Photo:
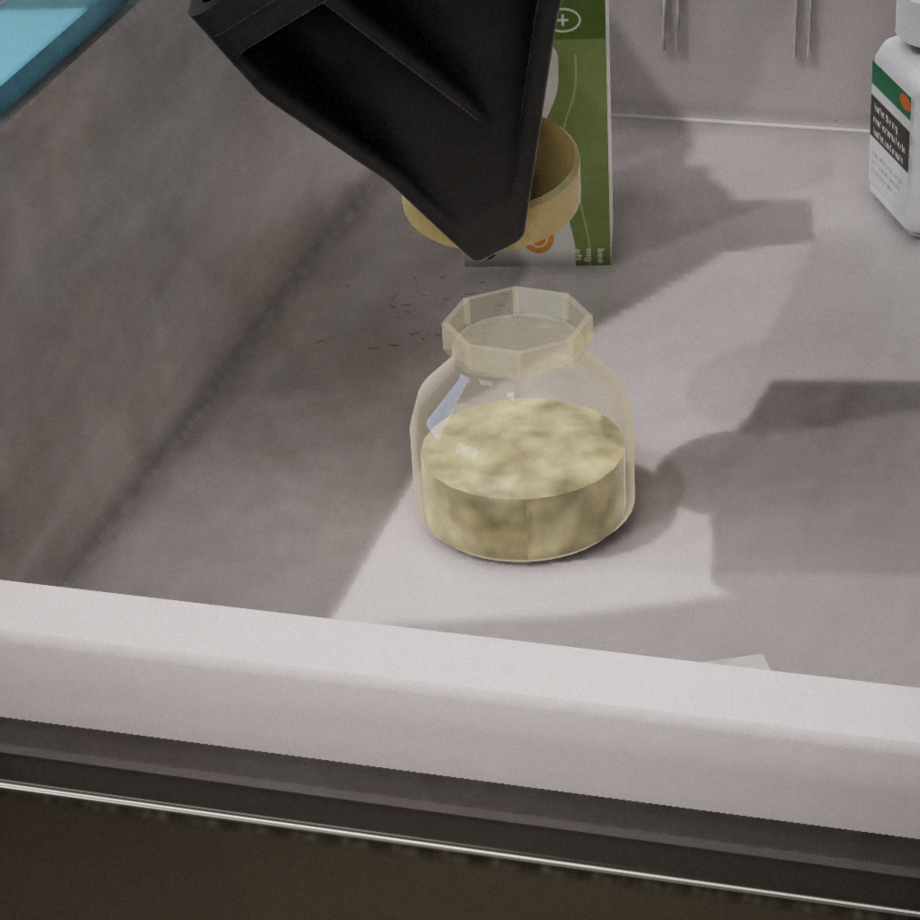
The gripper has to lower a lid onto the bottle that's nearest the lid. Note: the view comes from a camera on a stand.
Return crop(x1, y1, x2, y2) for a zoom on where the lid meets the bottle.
crop(380, 130, 680, 430)
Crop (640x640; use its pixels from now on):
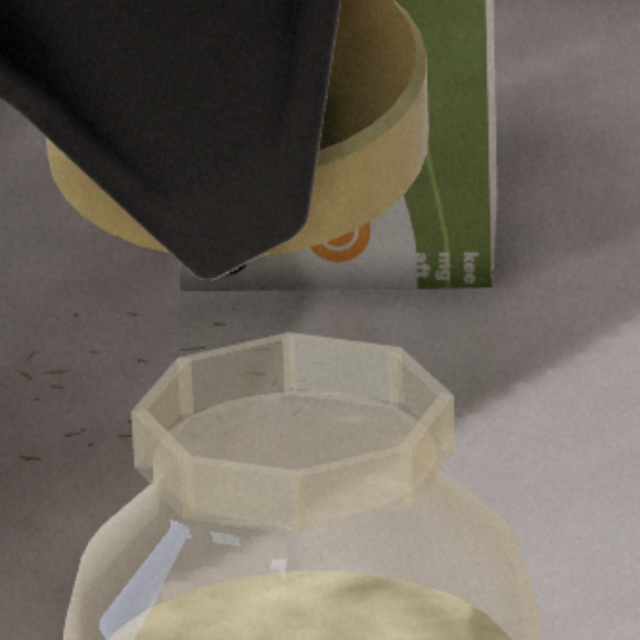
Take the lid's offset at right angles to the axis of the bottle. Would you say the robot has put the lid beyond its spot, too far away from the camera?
Yes
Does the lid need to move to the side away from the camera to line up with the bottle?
No
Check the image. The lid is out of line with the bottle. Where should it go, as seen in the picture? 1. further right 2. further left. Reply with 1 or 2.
1
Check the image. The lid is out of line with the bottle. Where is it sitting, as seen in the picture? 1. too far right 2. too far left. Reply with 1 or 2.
2
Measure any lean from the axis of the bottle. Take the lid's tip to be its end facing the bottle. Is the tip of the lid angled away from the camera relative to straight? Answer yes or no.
yes
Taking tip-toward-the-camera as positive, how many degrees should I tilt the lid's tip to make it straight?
12 degrees
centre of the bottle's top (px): (292,403)
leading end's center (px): (237,141)
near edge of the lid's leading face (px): (242,258)
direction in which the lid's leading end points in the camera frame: [0.05, 0.74, 0.67]
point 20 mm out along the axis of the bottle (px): (284,217)
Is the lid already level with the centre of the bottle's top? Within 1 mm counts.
no
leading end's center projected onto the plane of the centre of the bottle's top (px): (248,371)
